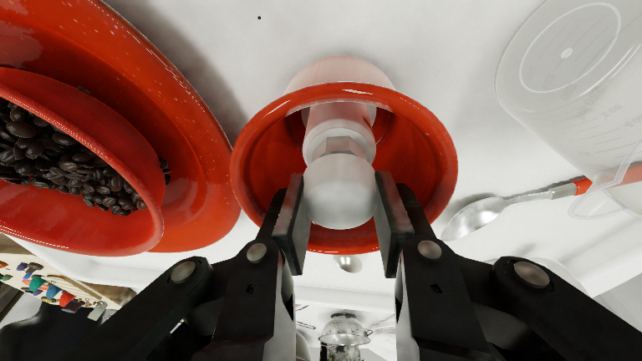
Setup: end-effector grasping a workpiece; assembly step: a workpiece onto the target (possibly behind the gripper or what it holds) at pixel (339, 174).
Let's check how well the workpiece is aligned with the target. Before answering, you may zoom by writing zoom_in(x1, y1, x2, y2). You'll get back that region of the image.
zoom_in(270, 100, 400, 230)
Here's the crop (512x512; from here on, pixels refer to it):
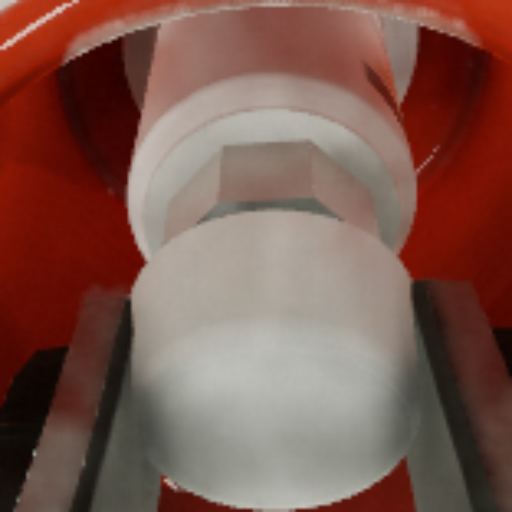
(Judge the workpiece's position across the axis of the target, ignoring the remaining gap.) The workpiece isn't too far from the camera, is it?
Yes, it is.
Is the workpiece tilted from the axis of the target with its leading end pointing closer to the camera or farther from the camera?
closer
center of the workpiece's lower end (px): (271, 321)
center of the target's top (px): (273, 292)
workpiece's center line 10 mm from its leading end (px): (272, 391)
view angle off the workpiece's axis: 47°
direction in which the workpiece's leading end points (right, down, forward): [0.04, -0.73, 0.68]
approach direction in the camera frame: [0.06, -0.65, 0.76]
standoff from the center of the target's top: 3.3 mm
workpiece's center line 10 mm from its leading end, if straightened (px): (271, 384)
